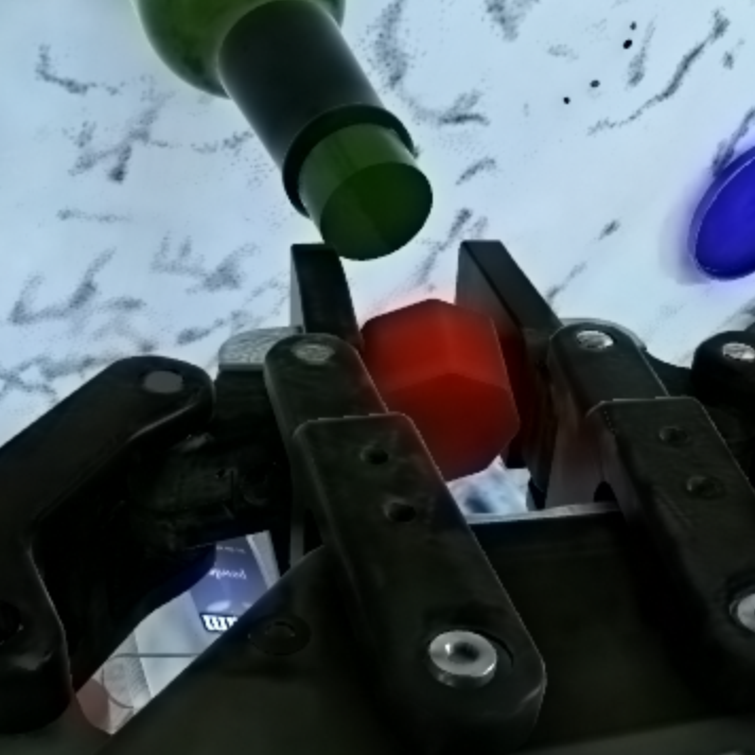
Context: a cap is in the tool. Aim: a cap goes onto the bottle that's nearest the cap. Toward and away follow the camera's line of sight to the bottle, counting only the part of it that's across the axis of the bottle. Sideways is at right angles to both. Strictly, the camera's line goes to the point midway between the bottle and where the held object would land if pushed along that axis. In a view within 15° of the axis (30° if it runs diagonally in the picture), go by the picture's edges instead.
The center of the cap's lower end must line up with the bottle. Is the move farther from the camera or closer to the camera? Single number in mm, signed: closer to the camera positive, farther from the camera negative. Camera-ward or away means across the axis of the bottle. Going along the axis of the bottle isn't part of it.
2.3
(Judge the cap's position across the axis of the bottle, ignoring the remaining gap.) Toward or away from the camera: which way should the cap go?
Toward the camera
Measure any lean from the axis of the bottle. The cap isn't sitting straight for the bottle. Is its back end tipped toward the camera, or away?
Toward
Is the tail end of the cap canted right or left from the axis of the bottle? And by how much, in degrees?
Left, 10 degrees
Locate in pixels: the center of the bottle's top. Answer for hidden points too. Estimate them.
[377, 212]
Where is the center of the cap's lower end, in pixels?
[421, 363]
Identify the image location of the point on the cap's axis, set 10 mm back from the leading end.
[433, 411]
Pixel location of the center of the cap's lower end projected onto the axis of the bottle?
[450, 334]
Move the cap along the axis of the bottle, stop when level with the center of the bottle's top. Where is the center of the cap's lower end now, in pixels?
[352, 239]
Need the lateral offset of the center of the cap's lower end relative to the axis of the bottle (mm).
6.1 mm
